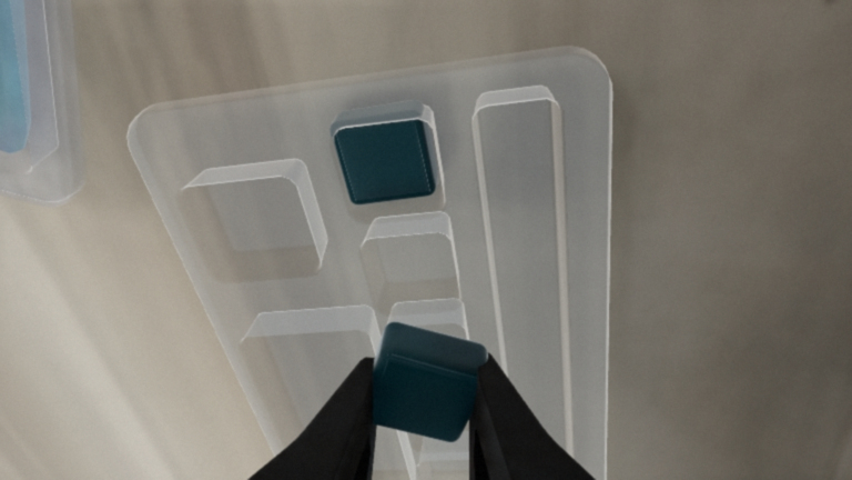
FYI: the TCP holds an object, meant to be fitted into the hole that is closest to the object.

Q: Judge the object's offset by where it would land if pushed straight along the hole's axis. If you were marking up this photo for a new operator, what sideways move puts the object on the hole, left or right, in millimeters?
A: Left, 5.7 mm
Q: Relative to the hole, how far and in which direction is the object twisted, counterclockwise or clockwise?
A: It's twisted 25° clockwise.
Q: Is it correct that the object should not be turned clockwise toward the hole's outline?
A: Yes
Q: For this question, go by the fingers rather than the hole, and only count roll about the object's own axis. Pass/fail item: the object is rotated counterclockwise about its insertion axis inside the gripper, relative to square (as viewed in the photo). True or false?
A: False
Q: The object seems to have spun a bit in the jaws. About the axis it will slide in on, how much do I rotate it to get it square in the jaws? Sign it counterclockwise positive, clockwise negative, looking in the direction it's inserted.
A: 14°
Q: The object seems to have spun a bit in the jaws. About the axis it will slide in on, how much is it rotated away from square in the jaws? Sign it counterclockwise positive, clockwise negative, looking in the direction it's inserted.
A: -14°
